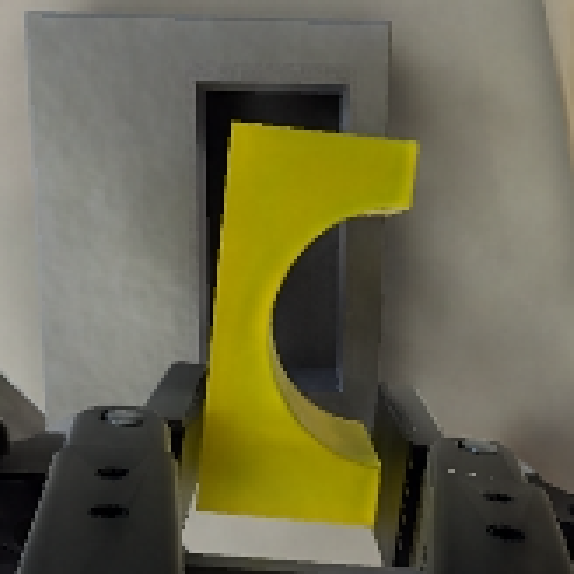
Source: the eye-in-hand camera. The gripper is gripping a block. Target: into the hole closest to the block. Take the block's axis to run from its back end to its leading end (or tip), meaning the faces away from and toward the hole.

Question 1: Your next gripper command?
Swing the block's back end 5 degrees down in the image, pivoting on its leading end. Twist it 6 degrees counterclockwise, as seen from its back end. Shift the block 5.6 mm left and 12.6 mm up in the image. Then guide it straight in.
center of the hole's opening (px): (272, 243)
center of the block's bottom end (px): (301, 312)
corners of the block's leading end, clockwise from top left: (243, 145), (392, 162), (356, 471), (213, 457)
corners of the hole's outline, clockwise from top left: (195, 81), (349, 84), (343, 392), (200, 392)
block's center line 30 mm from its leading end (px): (304, 329)
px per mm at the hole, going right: 5.0
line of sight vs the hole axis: 6 degrees
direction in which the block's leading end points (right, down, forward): [-0.05, -0.10, 0.99]
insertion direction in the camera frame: [-0.06, -0.20, 0.98]
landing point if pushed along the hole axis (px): (300, 305)
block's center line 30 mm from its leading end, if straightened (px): (305, 346)
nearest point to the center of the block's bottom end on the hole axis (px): (271, 247)
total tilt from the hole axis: 5 degrees
